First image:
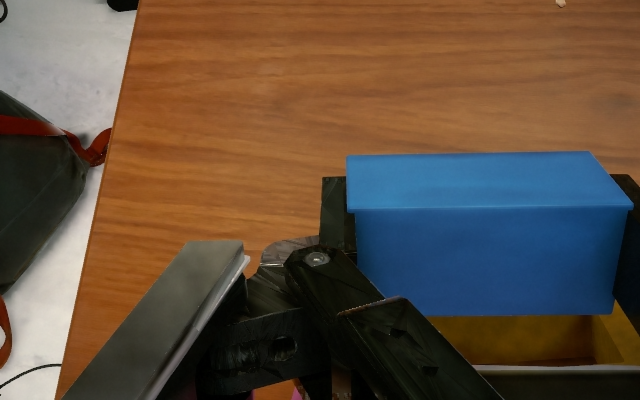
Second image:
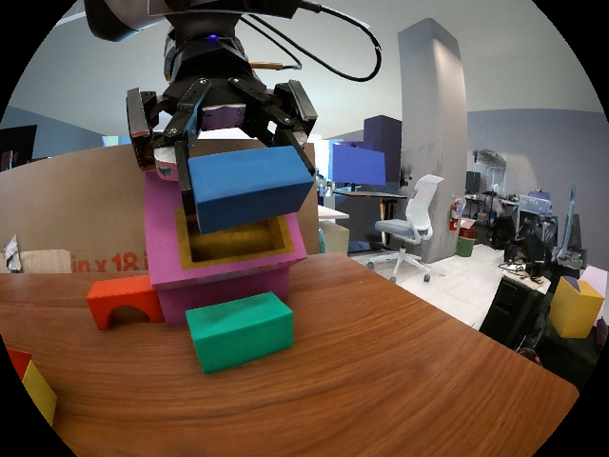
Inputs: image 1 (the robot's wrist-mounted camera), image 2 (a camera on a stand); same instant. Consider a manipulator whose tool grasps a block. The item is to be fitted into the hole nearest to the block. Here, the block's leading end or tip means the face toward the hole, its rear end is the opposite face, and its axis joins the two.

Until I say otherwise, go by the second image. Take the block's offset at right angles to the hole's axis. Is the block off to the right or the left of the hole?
It's off to the left.

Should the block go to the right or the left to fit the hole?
It should go to the right.

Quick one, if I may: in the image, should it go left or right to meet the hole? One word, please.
right

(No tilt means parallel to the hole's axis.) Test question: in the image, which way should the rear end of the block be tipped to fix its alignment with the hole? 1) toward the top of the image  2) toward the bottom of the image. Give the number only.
2

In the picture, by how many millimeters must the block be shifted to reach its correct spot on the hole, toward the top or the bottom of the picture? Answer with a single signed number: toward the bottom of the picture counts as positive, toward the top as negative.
+10 mm

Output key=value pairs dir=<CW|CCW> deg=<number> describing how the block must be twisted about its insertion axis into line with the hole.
dir=CW deg=5

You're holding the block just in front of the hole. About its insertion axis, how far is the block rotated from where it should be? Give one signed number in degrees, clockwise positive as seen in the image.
-5°

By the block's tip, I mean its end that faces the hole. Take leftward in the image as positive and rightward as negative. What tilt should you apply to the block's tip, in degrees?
11°
